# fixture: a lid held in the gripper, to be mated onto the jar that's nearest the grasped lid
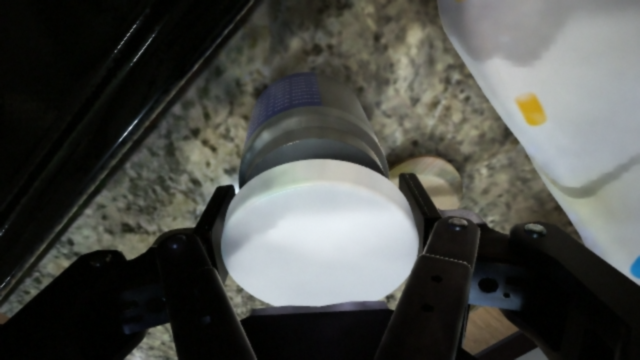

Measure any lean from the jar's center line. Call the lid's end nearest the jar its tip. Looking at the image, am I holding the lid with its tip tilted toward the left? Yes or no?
No

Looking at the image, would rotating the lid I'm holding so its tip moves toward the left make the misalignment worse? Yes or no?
No

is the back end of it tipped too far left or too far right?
left

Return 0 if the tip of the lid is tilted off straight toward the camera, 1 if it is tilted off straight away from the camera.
0

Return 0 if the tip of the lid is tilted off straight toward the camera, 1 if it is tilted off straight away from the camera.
0
